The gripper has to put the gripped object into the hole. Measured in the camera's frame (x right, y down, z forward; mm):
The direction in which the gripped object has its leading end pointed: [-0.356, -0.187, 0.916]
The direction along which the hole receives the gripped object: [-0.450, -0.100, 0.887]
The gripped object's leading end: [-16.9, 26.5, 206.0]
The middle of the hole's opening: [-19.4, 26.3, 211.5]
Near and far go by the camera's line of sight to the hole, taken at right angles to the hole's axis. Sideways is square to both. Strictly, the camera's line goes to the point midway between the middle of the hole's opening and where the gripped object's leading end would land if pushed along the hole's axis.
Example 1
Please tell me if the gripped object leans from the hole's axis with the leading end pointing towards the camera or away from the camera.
Away

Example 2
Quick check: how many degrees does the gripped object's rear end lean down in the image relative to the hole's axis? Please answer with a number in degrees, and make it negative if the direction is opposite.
7

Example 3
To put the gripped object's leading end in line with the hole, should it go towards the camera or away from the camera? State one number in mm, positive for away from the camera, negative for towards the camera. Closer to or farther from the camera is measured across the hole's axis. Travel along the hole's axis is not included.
0.5
